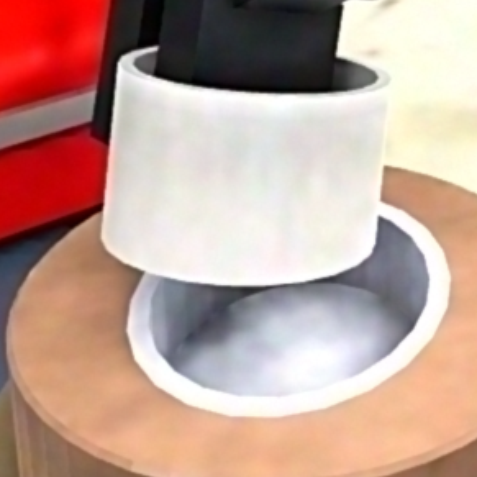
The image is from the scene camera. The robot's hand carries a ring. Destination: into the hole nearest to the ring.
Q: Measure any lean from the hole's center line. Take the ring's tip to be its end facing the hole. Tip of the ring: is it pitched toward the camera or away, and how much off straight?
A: Toward, 15°
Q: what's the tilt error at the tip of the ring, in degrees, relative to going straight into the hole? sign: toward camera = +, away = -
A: +15°
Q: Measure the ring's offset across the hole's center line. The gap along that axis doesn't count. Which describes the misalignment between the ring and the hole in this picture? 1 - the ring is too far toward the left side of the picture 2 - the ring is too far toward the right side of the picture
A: 1
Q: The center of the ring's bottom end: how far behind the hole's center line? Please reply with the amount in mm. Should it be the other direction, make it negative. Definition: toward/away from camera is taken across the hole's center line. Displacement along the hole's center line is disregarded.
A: 2.5
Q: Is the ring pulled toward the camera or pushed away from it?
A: pushed
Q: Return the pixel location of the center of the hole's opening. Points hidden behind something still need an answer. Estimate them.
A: [292, 288]
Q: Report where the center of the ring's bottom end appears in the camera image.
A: [241, 236]
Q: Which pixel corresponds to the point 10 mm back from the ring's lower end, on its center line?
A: [251, 141]
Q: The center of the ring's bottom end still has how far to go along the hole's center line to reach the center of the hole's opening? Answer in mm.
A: 5.1 mm
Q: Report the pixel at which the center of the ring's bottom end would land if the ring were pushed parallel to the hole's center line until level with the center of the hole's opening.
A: [243, 278]
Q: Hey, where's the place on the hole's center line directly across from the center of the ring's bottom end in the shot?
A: [291, 245]
